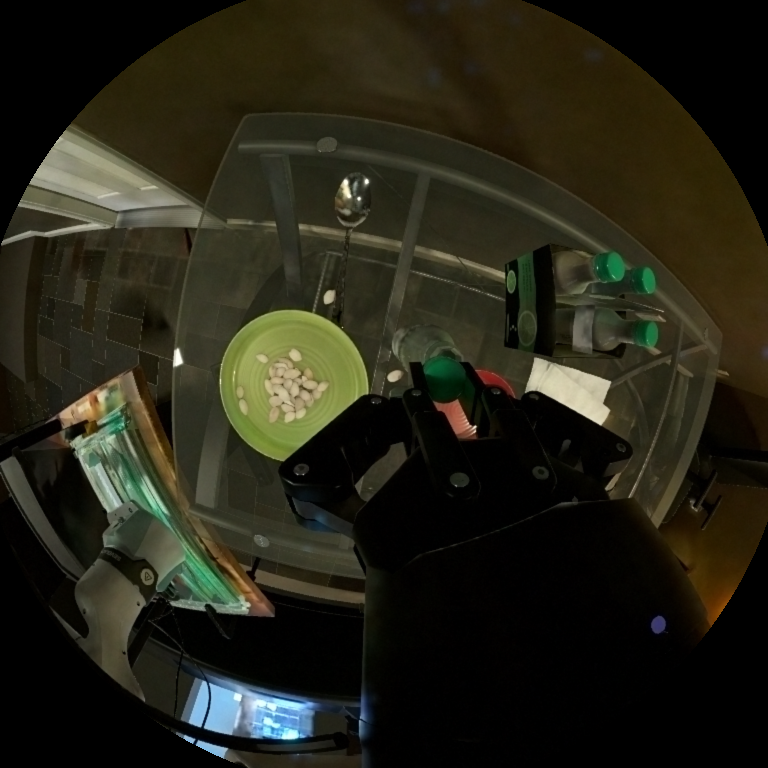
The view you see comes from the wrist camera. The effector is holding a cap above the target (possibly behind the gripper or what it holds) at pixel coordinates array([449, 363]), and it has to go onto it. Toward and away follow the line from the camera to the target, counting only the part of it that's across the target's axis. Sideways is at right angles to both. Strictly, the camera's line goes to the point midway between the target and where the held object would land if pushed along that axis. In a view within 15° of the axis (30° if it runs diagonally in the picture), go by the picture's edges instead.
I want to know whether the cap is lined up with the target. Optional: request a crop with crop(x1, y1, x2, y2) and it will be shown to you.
crop(370, 330, 470, 430)
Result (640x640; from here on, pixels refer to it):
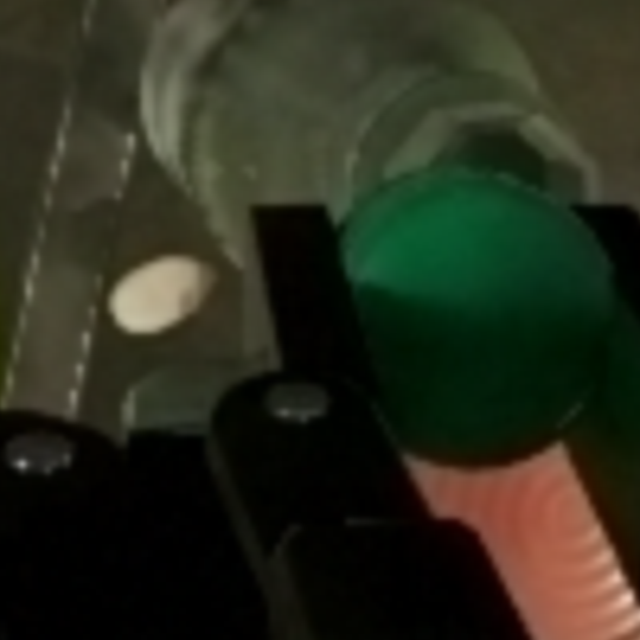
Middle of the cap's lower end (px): [447, 299]
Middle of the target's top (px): [509, 212]
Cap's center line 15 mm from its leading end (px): [479, 327]
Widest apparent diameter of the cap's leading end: 274 px
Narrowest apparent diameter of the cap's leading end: 264 px
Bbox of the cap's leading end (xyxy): [312, 162, 578, 432]
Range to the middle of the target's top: 17.9 cm
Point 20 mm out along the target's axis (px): [571, 244]
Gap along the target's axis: 10.0 mm
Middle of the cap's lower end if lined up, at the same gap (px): [538, 227]
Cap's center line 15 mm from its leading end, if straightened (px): [490, 332]

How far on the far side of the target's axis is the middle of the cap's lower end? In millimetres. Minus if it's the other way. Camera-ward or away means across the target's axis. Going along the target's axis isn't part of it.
-4.0

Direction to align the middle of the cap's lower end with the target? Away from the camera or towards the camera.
Away

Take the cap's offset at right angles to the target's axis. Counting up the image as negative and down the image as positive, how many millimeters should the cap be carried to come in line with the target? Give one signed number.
-10.2 mm

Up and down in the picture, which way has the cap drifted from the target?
Down

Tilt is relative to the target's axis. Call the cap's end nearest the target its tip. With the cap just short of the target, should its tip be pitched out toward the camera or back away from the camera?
Out toward the camera

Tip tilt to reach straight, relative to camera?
4° toward the camera.
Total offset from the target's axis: 11.0 mm
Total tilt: 4°
